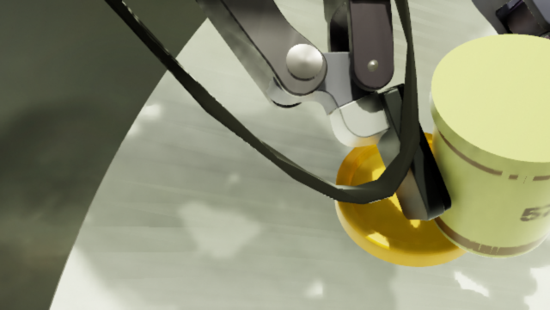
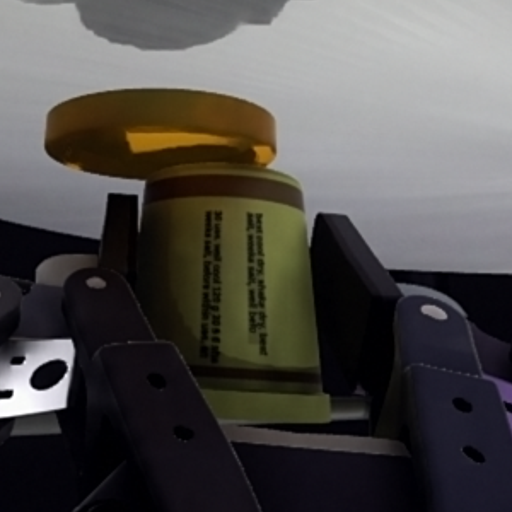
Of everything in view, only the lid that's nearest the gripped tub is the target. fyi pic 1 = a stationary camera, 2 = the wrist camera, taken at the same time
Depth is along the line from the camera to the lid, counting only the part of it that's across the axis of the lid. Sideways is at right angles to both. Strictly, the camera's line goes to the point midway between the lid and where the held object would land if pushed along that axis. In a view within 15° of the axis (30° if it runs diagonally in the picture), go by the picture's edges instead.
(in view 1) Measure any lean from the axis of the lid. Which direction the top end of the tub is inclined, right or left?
It is inclined to the left.

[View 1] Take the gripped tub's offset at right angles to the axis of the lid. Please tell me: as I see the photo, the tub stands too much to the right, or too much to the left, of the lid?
Too much to the right

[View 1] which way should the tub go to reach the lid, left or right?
left

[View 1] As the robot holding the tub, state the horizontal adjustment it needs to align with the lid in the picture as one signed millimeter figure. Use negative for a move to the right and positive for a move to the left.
+24 mm

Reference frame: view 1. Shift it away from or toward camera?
Away
